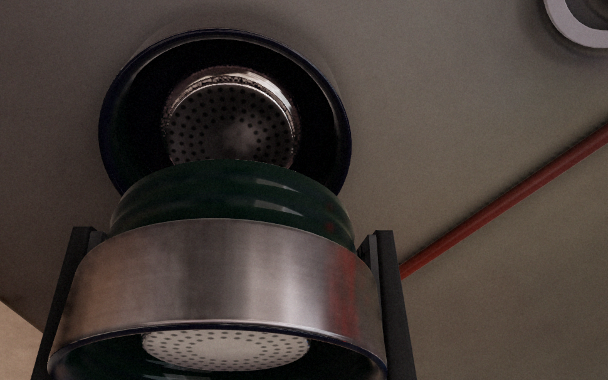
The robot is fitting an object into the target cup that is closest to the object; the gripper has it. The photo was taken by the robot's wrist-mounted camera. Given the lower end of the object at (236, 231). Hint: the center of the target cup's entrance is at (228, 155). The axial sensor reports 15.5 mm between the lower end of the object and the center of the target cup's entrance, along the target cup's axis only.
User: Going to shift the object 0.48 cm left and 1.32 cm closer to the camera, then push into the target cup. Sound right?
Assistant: No. Swing the object's rear end 19.0° closer to the camera, pivoting on its leading end. Then make that move, and slide it straight in.
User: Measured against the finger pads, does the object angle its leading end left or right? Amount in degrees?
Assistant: 0.0°
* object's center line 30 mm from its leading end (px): (227, 349)
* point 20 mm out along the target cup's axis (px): (221, 198)
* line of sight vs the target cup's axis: 30.6°
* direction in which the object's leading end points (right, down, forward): [-0.02, -0.79, 0.61]
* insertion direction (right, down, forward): [-0.05, -0.55, 0.84]
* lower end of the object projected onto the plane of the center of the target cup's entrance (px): (240, 197)
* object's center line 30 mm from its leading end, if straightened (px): (226, 325)
